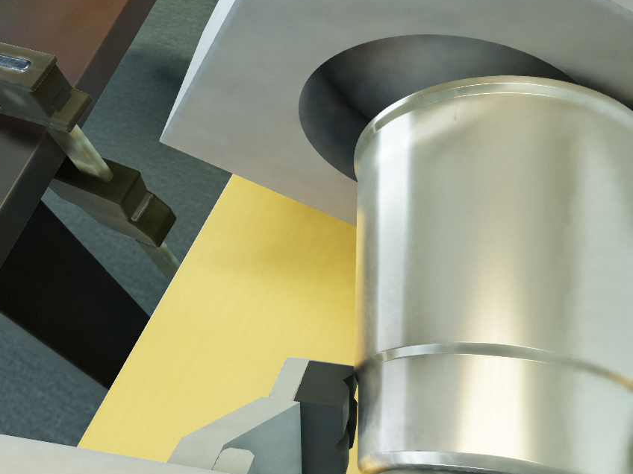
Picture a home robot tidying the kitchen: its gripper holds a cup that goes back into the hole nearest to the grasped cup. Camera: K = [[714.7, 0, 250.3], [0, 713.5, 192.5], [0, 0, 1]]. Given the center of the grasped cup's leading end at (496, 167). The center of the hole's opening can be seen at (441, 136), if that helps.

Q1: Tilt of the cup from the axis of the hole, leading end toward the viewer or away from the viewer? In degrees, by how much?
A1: Away, 2.0°
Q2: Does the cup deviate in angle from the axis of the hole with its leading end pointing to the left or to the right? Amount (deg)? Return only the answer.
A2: Left, 5.6°
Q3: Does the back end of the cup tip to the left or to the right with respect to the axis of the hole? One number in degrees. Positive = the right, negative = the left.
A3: 5.6
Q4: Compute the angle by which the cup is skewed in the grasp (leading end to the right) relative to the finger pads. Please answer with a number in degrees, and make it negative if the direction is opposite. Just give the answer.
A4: -0.6
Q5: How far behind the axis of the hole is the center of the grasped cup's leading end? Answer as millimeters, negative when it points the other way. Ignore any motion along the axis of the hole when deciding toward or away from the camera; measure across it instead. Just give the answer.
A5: 4
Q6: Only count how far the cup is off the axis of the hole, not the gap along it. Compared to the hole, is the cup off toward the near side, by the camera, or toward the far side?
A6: Toward the far side, 4 mm.
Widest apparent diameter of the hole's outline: 309 px
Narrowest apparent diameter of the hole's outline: 172 px
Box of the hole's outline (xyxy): [299, 35, 606, 210]
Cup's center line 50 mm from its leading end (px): (493, 382)
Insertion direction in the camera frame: [0.27, -0.85, 0.45]
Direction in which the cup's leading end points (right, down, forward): [0.18, -0.85, 0.50]
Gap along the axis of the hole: 4 mm
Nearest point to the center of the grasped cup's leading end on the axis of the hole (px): (439, 150)
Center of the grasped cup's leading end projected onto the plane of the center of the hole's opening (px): (498, 153)
